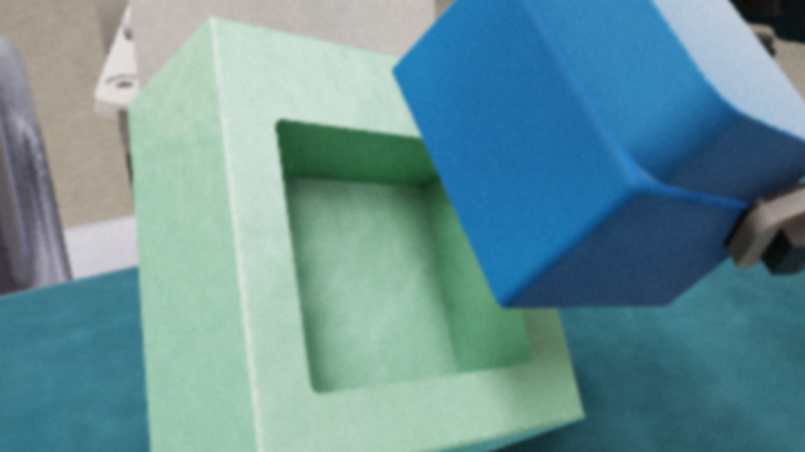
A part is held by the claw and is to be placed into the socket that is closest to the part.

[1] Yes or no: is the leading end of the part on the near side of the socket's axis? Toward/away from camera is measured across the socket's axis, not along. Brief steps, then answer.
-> Leading end at (537,193), socket at (412,248)
Gap along the axis ≈ 39.3 mm
Pushed straight in, it lands at (438,250)
Its miss has a component of 21.9 px to the far side
Scale that way ≈ 2.9 px/mm
Offset = 21.9 / 2.9 = 7.6 mm
=> no

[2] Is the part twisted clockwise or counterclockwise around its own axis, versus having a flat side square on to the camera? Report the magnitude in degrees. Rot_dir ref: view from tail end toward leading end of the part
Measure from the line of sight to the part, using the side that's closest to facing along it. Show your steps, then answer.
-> Across its leading end, its midline runs from (486,94) to (596,308)
Square to the camera, that would run from (446,94) to (627,291)
So it's rolled about 31° clockwise
=> clockwise, 31°

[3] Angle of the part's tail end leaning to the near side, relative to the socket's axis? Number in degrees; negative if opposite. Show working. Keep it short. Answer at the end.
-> If it were straight, the part would be seen about 51° from end-on
It's seen about 63° from end-on
Its tail end leans 63 - 51 = 12° to the far side, so its leading end points to the near side
=> -12
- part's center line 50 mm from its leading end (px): (684,58)
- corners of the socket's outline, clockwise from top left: (274,118), (483,145), (533,363), (311,395)
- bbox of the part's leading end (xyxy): [388, 66, 670, 309]
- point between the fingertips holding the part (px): (668,118)
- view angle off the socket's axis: 42°
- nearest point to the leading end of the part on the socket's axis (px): (511,189)
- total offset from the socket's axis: 8.5 mm
